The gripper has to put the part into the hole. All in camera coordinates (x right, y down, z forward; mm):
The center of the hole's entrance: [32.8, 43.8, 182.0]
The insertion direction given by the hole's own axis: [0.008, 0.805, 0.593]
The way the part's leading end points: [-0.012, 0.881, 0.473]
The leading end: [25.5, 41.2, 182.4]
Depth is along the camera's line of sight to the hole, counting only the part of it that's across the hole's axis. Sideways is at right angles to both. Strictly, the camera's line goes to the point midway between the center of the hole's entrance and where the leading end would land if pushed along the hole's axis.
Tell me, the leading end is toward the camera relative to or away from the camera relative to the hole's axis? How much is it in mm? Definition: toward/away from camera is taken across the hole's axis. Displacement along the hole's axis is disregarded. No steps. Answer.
0.2 mm away

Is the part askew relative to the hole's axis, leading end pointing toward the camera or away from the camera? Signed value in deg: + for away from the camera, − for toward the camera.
-8.2

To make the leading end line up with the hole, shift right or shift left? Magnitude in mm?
7.6 mm right

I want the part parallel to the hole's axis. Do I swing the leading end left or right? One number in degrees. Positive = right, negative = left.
-0.7
